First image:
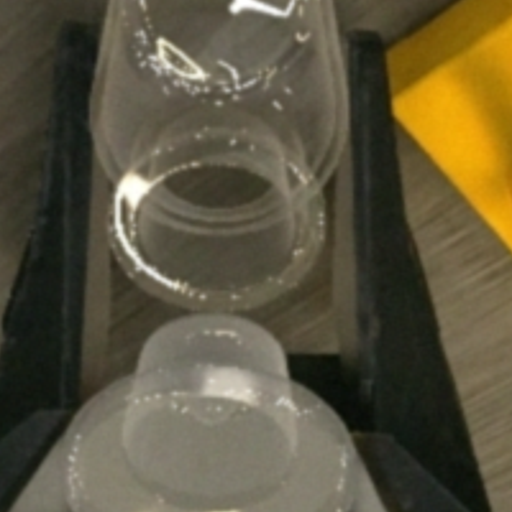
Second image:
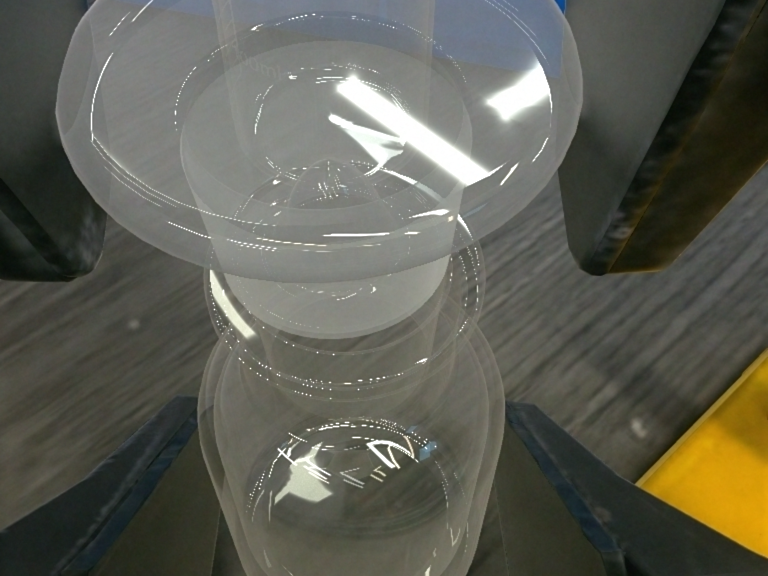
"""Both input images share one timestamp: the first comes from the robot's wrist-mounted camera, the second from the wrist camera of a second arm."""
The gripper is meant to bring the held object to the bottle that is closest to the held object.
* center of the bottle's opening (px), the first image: (216, 232)
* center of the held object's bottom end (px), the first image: (212, 368)
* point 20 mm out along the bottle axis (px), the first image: (214, 320)
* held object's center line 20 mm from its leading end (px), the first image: (208, 473)
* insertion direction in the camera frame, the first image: [0.02, -0.65, 0.76]
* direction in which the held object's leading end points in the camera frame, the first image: [0.04, -0.64, 0.77]
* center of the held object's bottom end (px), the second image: (335, 243)
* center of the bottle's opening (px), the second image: (344, 264)
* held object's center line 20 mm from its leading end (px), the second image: (321, 73)
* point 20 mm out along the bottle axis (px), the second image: (337, 140)
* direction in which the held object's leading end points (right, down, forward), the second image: [0.01, 0.60, 0.80]
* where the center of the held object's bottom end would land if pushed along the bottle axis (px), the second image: (342, 346)
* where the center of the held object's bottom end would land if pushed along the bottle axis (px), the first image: (214, 290)

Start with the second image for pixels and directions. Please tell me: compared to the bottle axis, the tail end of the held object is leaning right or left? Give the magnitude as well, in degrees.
left, 1°

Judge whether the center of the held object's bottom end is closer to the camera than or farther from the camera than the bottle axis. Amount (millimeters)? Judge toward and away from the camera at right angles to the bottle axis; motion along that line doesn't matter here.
closer, 11.3 mm

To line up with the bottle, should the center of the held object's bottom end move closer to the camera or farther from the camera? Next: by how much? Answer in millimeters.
farther, 11.3 mm
